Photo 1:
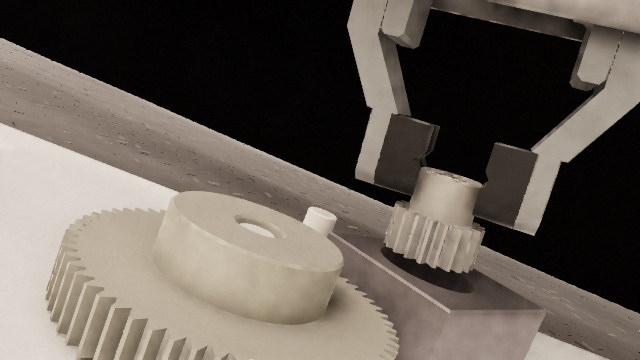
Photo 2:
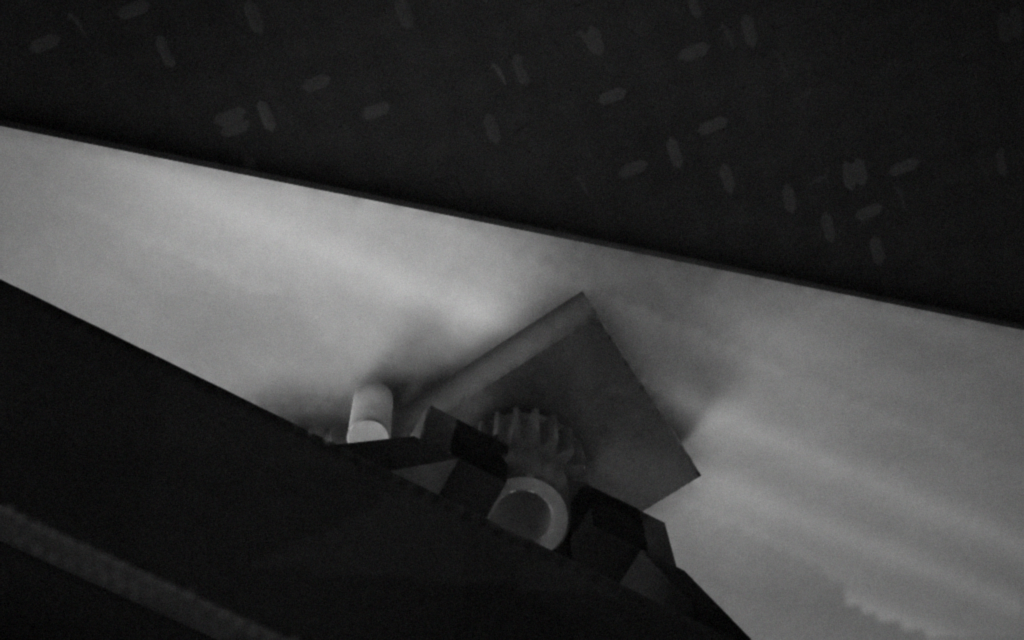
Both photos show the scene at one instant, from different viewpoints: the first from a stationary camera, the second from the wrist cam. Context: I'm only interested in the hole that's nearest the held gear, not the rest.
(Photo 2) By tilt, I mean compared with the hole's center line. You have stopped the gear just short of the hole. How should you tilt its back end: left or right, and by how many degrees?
Right, 5°
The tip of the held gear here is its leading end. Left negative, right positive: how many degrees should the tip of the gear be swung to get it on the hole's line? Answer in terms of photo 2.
-5°
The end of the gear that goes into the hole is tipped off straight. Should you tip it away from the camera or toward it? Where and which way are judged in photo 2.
toward
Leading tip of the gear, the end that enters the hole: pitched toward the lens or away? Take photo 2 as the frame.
Away
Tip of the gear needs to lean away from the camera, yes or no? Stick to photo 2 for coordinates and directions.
No
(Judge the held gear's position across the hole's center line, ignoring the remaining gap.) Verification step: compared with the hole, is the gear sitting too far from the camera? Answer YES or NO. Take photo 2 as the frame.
NO
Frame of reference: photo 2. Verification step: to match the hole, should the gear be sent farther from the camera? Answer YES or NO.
YES
